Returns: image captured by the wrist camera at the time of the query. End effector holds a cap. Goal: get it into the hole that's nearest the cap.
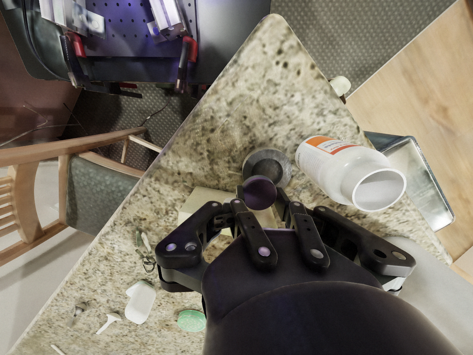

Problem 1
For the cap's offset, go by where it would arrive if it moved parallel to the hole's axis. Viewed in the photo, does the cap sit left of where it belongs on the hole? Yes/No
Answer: Yes

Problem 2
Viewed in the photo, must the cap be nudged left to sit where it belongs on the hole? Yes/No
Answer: No

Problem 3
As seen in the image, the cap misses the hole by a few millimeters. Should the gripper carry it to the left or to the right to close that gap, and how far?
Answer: To the right, 16.8 mm

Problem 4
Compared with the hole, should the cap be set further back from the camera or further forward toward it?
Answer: Further forward

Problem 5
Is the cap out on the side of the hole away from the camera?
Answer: Yes

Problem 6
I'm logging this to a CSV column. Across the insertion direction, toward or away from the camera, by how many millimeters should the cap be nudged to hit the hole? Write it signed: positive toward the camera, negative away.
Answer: 6.5
